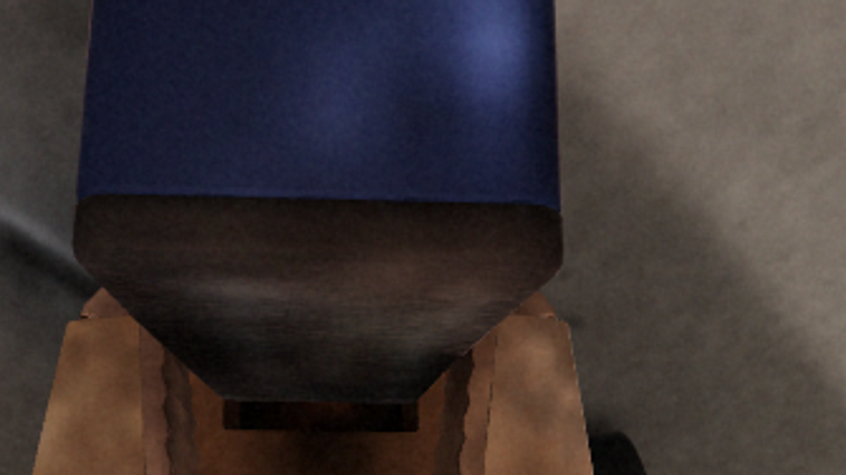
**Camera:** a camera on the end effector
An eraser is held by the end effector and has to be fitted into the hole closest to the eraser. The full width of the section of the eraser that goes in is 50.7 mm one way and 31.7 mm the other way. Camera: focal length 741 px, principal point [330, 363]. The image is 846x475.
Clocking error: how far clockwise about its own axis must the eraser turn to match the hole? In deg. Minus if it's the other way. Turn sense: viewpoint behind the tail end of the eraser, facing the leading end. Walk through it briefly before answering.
Across its leading end, its midline runs from [228, 340] to [410, 345]
Matched to the hole, that would run from [228, 341] to [410, 344]
So it's rolled about 0°
=> 0
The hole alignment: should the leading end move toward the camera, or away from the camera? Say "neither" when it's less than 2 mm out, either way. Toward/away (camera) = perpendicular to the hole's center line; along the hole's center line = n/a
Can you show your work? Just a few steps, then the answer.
Leading end at [319, 343], hole at [321, 371]
Gap along the axis ≈ 8.2 mm
Pushed straight in, it lands at [319, 352]
Its miss has a component of 18.7 px away from the camera
Scale that way ≈ 3.51 px/mm
Offset = 18.7 / 3.51 = 5.3 mm
=> Toward
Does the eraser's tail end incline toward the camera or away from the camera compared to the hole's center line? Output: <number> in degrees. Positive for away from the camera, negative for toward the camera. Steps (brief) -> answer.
If it were straight, the eraser would be seen about 19° from end-on
It's seen about 11° from end-on
Its tail end leans 19 - 11 = 8° toward the camera, so its leading end points away from the camera
=> -8
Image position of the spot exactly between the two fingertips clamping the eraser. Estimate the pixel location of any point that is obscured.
[321, 264]
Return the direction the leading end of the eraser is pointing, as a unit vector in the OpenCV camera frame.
[-0.02, 0.17, 0.99]
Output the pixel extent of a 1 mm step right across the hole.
3.7
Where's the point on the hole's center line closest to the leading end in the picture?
[321, 362]
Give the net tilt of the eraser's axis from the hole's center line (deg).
7°
